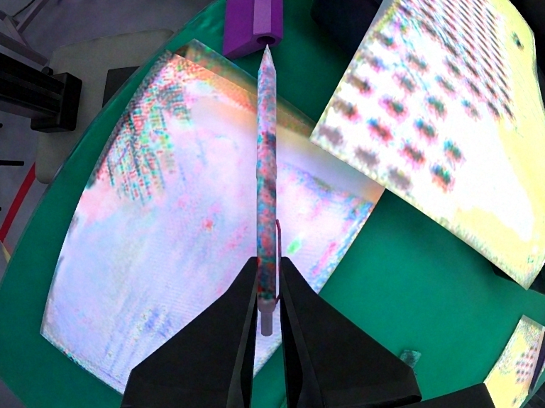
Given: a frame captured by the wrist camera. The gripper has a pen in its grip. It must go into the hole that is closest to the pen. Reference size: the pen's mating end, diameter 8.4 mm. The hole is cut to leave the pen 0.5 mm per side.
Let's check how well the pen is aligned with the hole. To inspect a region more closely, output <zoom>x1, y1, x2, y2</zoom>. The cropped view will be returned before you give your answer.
<zoom>230, 0, 330, 100</zoom>
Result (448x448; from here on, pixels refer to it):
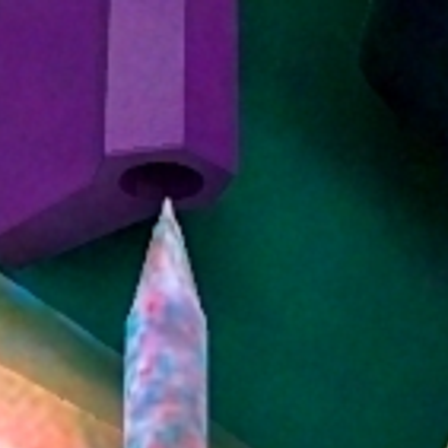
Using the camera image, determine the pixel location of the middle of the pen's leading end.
[167, 200]
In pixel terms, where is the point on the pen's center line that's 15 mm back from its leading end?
[167, 315]
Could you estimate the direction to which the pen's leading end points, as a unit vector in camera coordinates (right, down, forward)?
[0.00, -1.00, 0.03]
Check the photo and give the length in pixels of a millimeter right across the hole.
9.1
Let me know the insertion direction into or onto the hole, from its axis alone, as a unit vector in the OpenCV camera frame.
[0.01, -1.00, -0.07]
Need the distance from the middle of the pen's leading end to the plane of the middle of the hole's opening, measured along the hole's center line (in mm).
2.6
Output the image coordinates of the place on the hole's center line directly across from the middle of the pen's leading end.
[161, 202]
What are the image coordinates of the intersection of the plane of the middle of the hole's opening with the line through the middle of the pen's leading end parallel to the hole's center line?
[167, 180]
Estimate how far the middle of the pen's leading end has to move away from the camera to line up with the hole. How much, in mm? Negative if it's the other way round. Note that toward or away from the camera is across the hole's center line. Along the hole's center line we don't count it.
0.4
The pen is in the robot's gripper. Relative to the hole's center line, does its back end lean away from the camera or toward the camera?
toward
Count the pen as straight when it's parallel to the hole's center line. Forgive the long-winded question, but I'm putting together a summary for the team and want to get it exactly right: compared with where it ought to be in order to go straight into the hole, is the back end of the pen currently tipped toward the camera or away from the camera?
Toward
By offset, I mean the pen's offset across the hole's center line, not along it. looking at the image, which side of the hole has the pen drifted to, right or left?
right
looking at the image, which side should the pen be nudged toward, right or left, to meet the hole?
left
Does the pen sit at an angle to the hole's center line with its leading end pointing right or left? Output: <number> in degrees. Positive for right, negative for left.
-0.5
